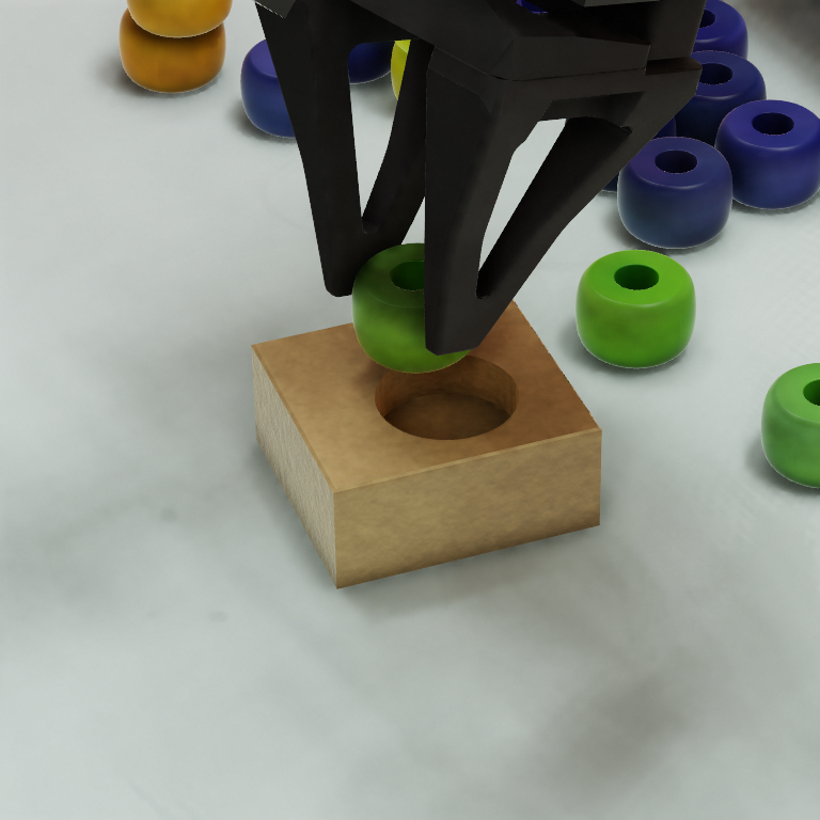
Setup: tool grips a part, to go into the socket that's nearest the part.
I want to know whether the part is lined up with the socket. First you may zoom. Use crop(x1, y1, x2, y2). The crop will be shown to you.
crop(310, 190, 630, 510)
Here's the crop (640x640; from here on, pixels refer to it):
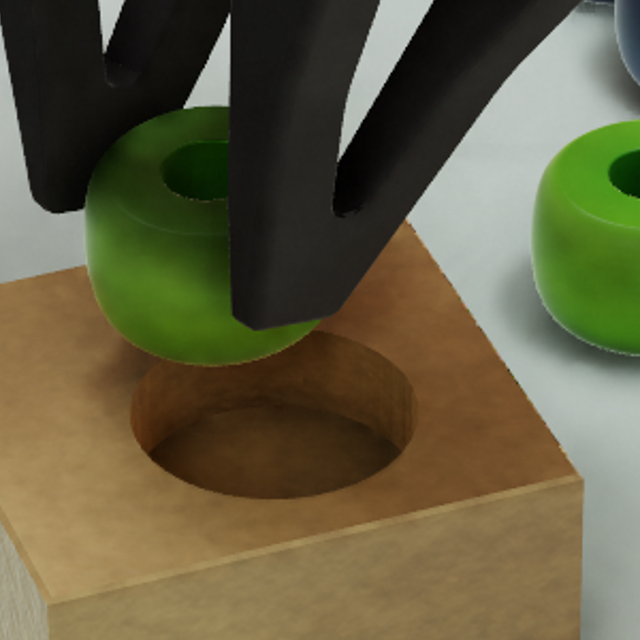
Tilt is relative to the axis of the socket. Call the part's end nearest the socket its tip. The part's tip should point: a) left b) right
a
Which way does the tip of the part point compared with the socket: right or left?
Right
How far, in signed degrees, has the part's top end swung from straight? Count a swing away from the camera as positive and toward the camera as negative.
-4°
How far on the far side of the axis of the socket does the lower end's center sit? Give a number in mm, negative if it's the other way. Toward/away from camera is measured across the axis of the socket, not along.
11.9
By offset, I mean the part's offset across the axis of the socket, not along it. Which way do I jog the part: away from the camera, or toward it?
toward
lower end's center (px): [218, 300]
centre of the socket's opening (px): [274, 411]
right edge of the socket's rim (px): [418, 409]
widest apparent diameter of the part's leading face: 232 px
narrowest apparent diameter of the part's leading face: 146 px
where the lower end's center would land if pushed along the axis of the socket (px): [219, 348]
